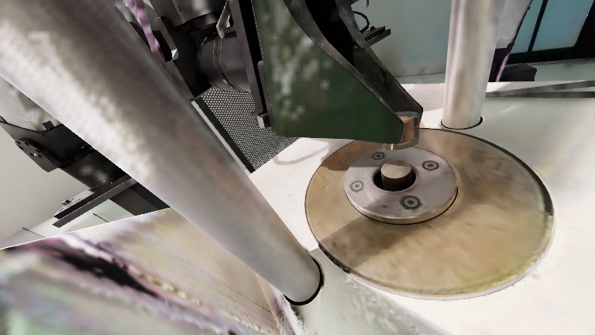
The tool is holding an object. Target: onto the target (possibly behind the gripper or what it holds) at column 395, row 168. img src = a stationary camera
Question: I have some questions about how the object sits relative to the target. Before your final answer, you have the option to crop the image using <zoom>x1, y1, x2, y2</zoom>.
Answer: <zoom>360, 100, 460, 200</zoom>
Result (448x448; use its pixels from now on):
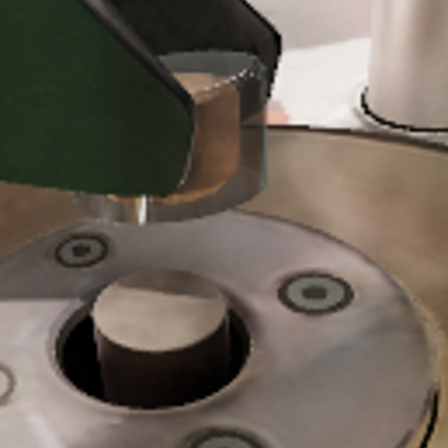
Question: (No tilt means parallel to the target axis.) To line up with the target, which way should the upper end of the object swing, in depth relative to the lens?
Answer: Toward the lens
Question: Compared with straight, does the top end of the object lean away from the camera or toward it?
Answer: away
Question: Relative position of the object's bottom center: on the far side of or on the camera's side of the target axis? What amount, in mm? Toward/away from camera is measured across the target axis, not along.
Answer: 6 mm to the far side
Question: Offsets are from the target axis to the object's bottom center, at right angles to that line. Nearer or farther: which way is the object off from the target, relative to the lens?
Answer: Farther
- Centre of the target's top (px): (157, 306)
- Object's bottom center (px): (165, 191)
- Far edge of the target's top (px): (153, 266)
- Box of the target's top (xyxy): [91, 266, 228, 350]
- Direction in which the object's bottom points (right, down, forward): [0.29, 0.88, 0.39]
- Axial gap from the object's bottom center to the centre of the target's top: 17 mm
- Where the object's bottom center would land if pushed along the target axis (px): (173, 277)
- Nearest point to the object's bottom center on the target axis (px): (148, 221)
